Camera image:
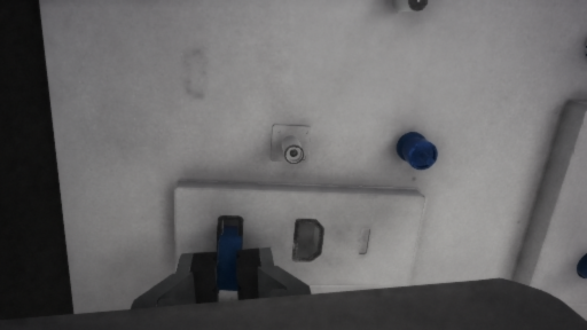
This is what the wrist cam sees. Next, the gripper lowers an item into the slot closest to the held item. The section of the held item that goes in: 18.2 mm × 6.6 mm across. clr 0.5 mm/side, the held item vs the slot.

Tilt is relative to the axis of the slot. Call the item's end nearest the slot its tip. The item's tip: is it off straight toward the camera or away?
Toward, by 5°.
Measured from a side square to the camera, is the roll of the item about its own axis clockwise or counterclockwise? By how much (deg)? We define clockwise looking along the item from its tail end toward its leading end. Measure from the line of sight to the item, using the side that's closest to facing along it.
clockwise, 5 degrees
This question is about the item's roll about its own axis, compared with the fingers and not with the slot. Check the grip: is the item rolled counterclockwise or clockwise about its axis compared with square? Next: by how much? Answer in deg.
clockwise, 9 degrees
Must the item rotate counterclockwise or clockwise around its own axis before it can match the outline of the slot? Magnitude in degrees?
counterclockwise, 5 degrees
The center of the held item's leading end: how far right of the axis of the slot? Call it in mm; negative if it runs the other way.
-0.5
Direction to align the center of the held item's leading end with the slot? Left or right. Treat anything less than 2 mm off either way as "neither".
neither
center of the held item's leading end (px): (228, 241)
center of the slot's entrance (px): (229, 238)
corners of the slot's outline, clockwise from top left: (221, 219), (238, 220), (237, 257), (221, 256)
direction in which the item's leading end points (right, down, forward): [-0.13, -0.42, 0.90]
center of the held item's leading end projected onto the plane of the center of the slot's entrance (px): (228, 239)
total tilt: 6 degrees
